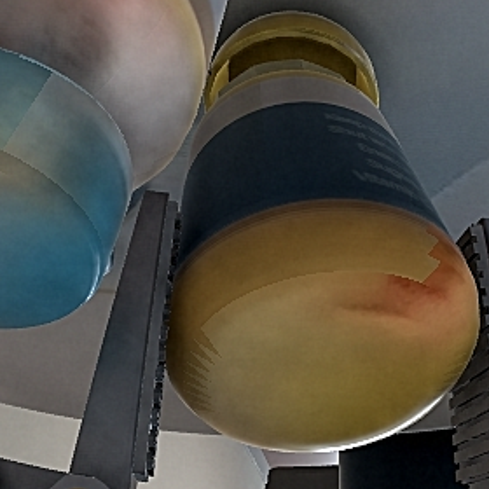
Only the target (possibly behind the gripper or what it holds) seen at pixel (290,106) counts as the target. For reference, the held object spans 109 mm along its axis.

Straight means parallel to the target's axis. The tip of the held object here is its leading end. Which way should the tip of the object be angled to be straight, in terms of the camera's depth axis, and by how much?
Toward the camera, 13°

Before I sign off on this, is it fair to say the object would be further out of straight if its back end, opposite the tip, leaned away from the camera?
No

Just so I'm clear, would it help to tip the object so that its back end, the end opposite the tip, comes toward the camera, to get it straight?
No

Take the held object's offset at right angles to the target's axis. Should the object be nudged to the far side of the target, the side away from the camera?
No

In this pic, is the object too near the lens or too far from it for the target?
Too far

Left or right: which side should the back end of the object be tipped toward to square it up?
Left
